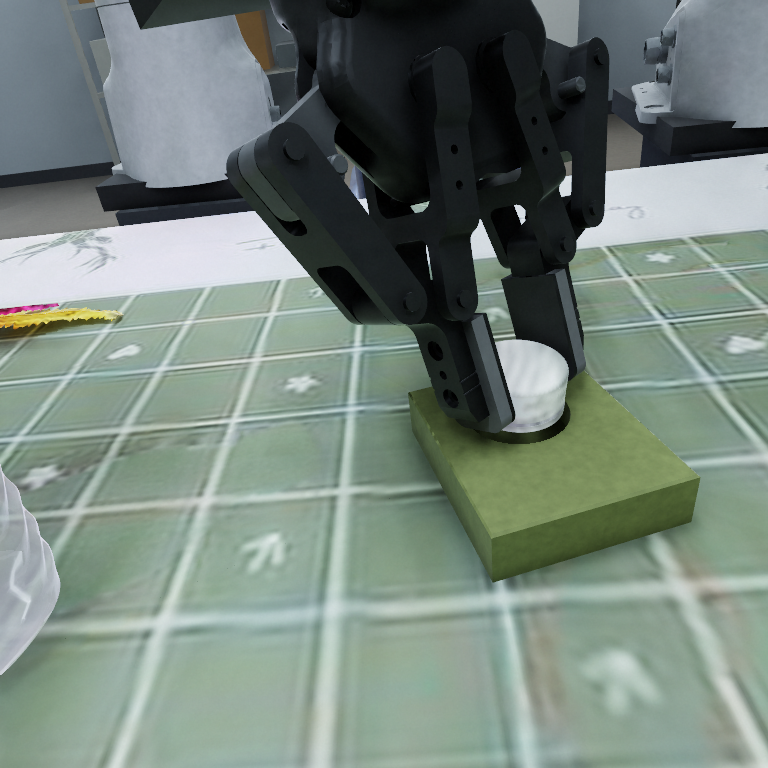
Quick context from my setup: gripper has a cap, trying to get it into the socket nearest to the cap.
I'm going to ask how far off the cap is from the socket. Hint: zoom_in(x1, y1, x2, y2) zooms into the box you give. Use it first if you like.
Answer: zoom_in(430, 300, 610, 480)
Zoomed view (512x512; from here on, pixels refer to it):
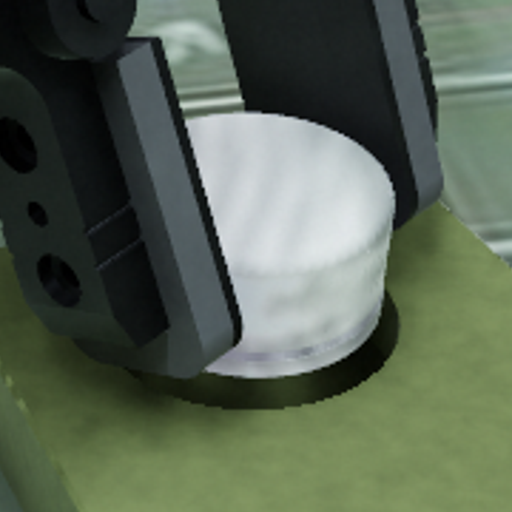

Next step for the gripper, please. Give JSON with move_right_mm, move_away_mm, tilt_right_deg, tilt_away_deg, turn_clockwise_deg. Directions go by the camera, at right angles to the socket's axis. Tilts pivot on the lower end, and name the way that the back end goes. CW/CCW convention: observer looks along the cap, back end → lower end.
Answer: {"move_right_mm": 0.2, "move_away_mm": 0.0, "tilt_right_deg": -4, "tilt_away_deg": 4, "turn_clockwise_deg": 0}
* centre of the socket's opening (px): (248, 318)
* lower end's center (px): (246, 291)
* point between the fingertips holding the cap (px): (250, 231)
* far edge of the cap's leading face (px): (246, 214)
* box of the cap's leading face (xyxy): [114, 214, 380, 378]
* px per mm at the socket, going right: 8.4
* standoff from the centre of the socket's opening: 4 mm
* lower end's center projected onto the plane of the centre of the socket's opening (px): (246, 318)
